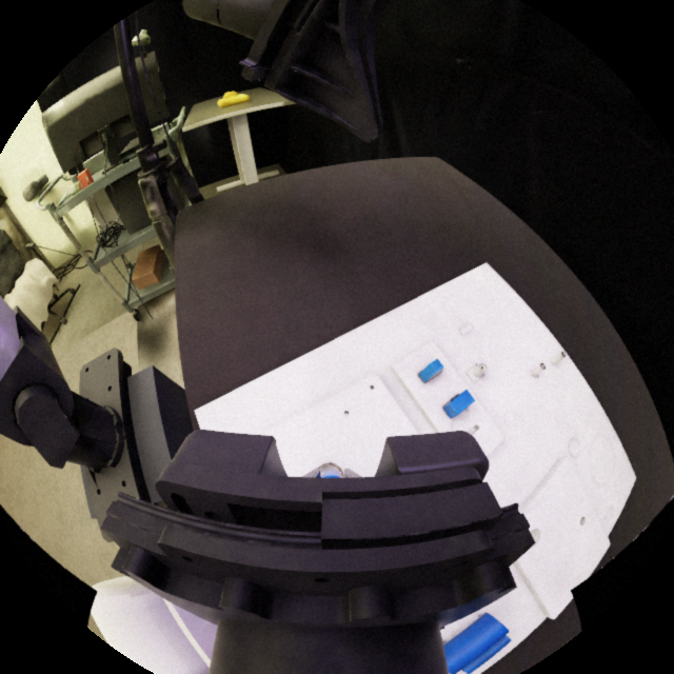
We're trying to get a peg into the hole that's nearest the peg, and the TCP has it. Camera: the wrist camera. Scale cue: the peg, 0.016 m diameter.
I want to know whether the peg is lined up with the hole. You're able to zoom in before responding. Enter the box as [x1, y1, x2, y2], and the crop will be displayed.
[270, 420, 380, 530]
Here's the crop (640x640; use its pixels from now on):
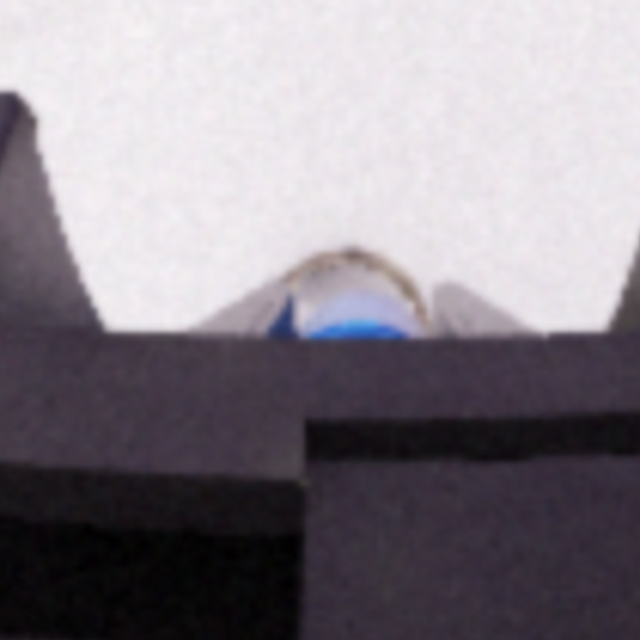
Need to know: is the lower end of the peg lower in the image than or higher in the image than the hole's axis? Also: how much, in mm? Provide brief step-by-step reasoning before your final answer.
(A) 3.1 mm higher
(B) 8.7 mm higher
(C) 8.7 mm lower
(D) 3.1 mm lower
Leading end at [362, 355], hole at [346, 329]
Gap along the axis ≈ 15.6 mm
Pushed straight in, it lands at [363, 353]
Its miss has a component of 23.2 px toward the bottom of the picture
Scale that way ≈ 7.51 px/mm
Offset = 23.2 / 7.51 = 3.1 mm
Answer: D
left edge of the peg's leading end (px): [294, 354]
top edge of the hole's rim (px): [346, 262]
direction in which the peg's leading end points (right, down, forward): [-0.01, 0.43, 0.90]
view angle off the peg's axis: 6°
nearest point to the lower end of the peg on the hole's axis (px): [344, 330]
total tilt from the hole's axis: 5°
